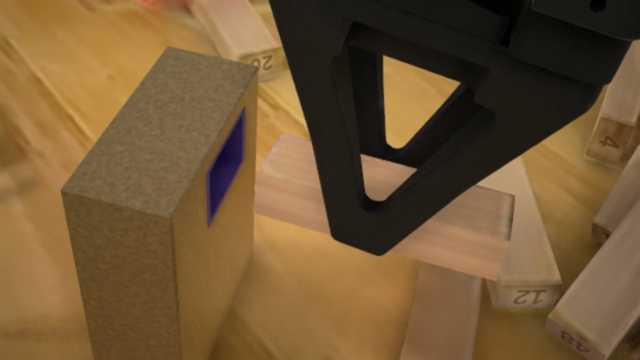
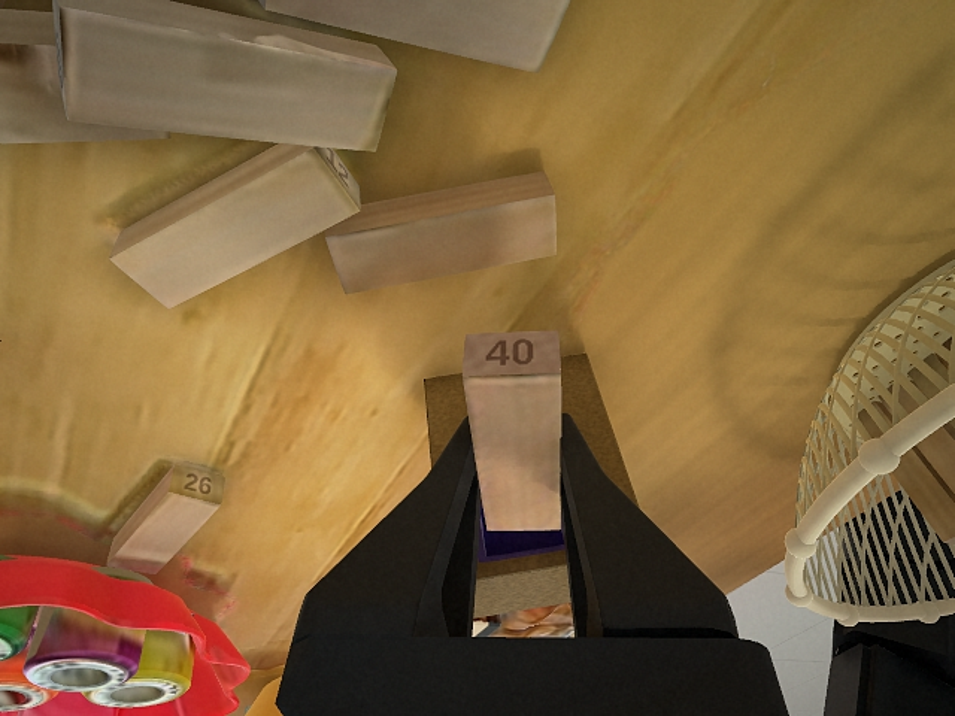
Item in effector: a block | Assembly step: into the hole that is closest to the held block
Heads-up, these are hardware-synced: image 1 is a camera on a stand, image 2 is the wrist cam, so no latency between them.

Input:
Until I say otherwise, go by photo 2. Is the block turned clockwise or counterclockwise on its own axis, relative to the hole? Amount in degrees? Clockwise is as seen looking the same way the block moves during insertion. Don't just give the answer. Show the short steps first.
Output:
Across its leading end, its midline runs from (487, 510) to (559, 510)
Matched to the hole, that would run from (487, 515) to (559, 504)
So it's rolled about 9° clockwise
Answer: clockwise, 9 deg

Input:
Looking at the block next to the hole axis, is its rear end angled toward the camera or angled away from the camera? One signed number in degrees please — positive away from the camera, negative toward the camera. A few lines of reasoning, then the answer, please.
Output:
If it were straight, the block would be seen about 30° from end-on
It's seen about 31° from end-on
Its rear end leans 31 - 30 = 1° away from the camera, so its leading end points toward the camera
Answer: 1

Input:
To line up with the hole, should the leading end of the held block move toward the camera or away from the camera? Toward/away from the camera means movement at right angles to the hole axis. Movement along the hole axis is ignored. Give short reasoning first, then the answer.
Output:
Photo 2: leading end at (523, 510), hole at (522, 524)
Photo 1: leading end at (266, 172), hole at (226, 166)
Let g be the gap along the axis, d the offset away from photo 2's camera, and s the offset to the right in photo 2
s ≈ 0.7 mm
In photo 2 it looks 3.9 mm out along the axis: 0.48 g + 0.88 d = 3.9
In photo 1 it looks 10.9 mm out along the axis: 0.97 g + 0.16 d - 0.2 s = 10.9
Solving: g = 11.7 mm, d = -2.0 mm
Answer: away

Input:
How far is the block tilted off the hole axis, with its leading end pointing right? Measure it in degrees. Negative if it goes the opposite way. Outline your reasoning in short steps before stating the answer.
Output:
Leading end at (523, 510)
50 mm back along its center line: (514, 400)
If it were straight, that would be at (513, 404)
The difference has a component of 2.2 px right
At about 4.18 px/mm, that's 2.2 / 4.18 = 0.5 mm
Its rear end leans asin(0.5 / 50) = 1° that way, so its leading end points left
Answer: -1
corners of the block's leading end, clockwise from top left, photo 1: (281, 132), (275, 172), (251, 213), (256, 171)
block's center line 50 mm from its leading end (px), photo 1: (446, 220)
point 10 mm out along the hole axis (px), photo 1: (261, 174)
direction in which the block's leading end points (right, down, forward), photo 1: [-0.96, -0.26, 0.13]
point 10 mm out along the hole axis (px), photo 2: (520, 507)
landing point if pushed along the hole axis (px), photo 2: (525, 529)
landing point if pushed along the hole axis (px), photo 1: (226, 162)

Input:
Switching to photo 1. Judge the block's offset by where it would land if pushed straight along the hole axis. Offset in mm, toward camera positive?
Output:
1.8 mm

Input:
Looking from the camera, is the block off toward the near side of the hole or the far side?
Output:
Near side
